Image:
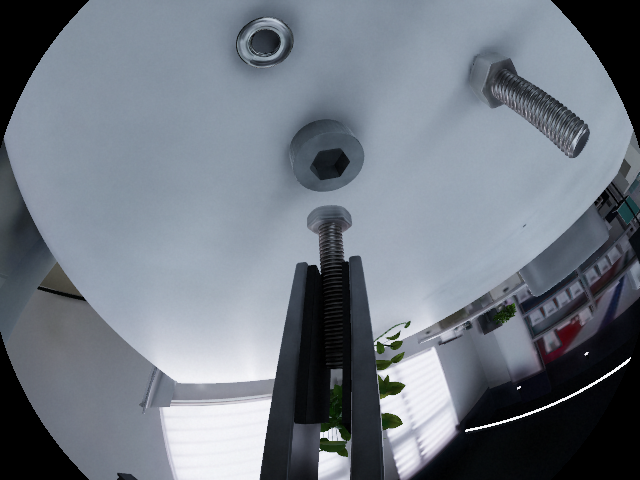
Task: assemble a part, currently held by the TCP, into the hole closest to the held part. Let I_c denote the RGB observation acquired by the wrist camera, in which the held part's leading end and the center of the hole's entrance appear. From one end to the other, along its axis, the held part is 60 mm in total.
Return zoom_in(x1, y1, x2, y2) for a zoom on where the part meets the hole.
zoom_in(140, 80, 510, 450)
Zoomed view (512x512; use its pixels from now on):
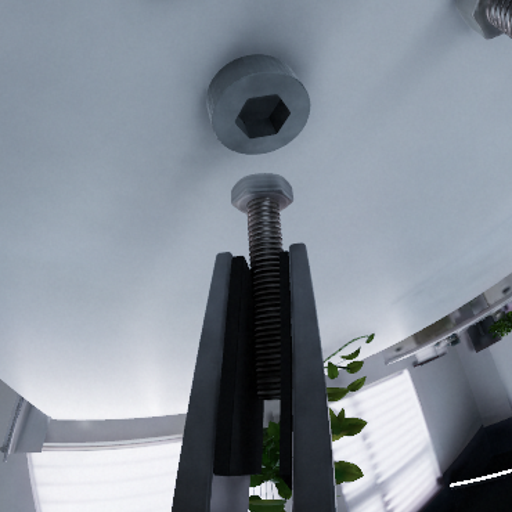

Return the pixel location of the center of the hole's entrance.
(263, 117)

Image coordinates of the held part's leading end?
(261, 186)

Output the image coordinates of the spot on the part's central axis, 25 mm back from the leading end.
(267, 267)

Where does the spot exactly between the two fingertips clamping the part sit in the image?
(270, 282)

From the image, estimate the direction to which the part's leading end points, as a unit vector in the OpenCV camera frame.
[-0.05, -0.92, 0.39]

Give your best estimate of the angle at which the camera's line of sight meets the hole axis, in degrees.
39 degrees

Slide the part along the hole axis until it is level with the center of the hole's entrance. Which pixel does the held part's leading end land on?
(245, 140)

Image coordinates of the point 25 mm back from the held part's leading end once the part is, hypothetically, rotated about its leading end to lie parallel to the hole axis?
(285, 257)

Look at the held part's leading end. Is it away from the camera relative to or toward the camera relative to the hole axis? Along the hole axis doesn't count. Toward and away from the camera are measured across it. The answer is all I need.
away

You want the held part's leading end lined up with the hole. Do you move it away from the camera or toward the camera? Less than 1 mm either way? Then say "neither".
toward

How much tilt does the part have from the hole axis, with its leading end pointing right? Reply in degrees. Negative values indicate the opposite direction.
14

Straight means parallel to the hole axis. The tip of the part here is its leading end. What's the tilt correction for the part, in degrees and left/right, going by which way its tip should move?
14° left

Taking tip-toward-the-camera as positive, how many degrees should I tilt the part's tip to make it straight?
-9 degrees

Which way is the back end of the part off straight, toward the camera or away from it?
Away from the camera, by 9°.

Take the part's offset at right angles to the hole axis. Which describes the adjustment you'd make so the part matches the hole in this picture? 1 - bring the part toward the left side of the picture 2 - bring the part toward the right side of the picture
2

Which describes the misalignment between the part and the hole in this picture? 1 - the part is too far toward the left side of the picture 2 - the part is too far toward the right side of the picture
1
